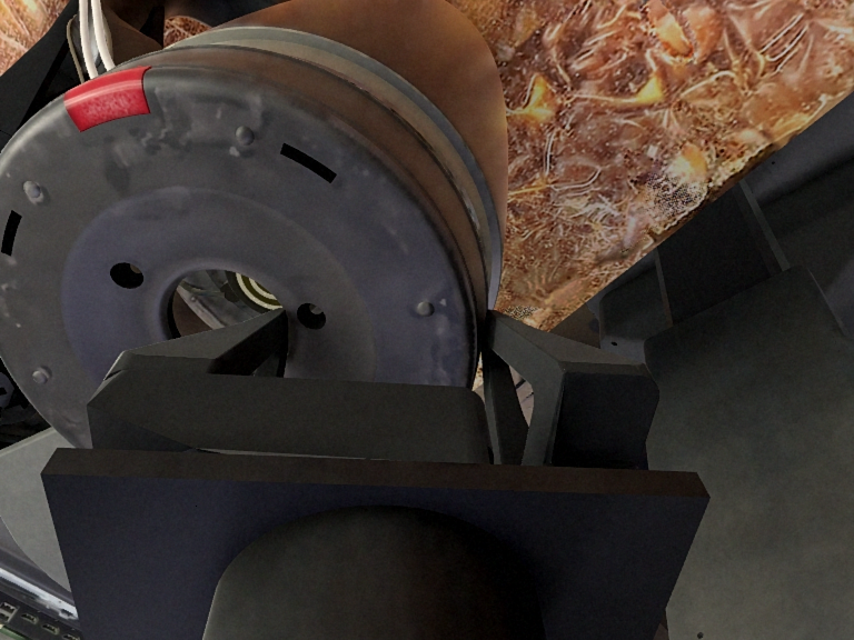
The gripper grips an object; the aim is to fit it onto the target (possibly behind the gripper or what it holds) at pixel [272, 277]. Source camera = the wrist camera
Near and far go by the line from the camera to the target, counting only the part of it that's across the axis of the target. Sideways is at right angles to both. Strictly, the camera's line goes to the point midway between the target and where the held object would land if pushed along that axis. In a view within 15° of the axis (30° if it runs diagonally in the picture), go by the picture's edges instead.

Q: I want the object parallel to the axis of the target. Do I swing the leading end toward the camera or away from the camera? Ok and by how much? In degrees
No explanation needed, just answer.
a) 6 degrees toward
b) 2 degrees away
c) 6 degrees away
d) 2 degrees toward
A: a
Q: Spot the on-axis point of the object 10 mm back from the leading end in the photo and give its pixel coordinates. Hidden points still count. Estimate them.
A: [242, 309]
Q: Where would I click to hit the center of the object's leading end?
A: [252, 295]
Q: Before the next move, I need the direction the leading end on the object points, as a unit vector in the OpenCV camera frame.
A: [0.12, -0.49, 0.86]
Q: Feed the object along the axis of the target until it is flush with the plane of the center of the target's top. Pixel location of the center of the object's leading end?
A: [263, 280]
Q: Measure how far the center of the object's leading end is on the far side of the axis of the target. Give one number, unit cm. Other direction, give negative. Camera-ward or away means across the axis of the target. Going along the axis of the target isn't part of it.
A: 0.30
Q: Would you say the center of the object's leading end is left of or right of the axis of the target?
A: left
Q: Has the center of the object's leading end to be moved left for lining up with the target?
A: no
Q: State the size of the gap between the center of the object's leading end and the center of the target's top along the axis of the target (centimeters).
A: 0.96
